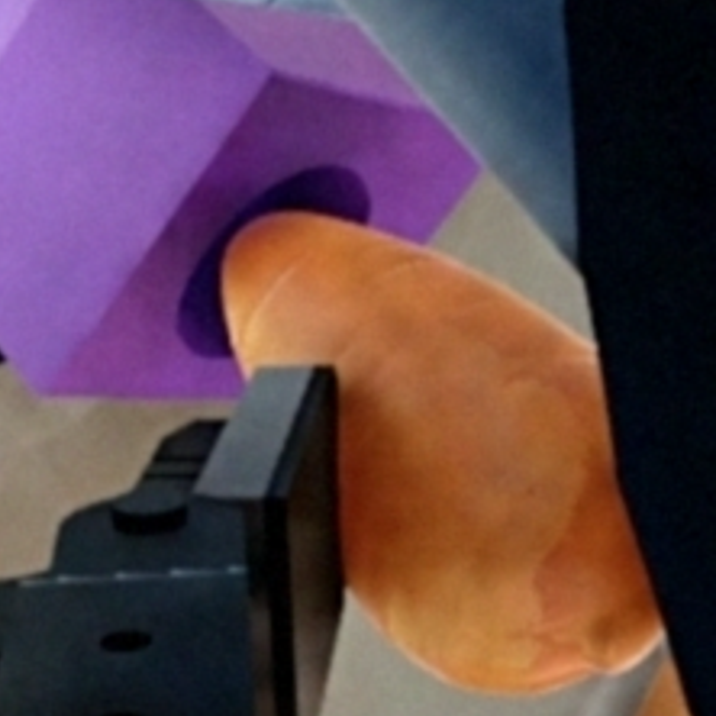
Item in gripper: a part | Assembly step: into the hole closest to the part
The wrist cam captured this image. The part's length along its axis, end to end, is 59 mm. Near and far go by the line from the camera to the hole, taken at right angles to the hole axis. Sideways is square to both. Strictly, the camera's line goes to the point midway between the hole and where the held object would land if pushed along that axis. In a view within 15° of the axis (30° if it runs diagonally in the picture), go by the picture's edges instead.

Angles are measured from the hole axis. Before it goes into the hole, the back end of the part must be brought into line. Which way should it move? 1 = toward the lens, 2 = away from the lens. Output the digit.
2
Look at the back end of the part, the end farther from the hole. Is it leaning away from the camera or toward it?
Toward it
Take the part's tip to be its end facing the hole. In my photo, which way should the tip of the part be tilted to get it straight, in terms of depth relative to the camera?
Toward the camera
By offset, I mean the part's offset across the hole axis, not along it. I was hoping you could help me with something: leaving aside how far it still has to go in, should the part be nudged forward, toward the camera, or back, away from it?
back
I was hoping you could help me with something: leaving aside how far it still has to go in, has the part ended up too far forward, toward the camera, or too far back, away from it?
forward
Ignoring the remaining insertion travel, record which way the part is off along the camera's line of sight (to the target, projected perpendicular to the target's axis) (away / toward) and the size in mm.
Toward, 11.2 mm
